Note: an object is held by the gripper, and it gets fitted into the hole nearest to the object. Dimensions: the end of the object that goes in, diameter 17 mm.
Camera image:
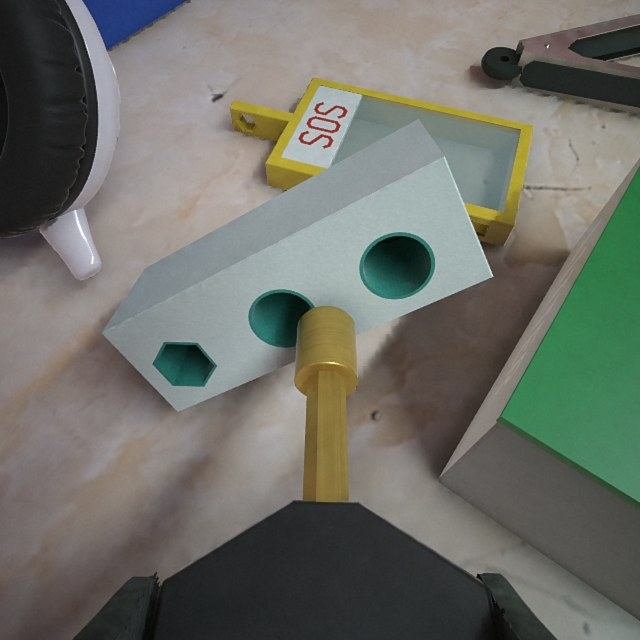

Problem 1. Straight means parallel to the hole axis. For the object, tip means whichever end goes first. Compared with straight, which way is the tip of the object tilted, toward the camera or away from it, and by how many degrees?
Toward the camera, 12°
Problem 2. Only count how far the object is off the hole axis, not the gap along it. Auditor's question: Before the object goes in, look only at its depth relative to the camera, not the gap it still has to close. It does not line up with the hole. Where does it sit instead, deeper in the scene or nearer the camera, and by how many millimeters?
Nearer the camera, 1 mm
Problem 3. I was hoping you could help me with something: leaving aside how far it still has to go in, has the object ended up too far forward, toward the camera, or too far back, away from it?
forward
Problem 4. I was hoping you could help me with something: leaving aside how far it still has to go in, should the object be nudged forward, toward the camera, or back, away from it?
back
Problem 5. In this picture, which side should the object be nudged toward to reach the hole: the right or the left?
It should be nudged toward the left.
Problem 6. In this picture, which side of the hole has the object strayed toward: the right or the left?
It has strayed toward the right.
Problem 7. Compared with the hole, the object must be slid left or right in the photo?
Left
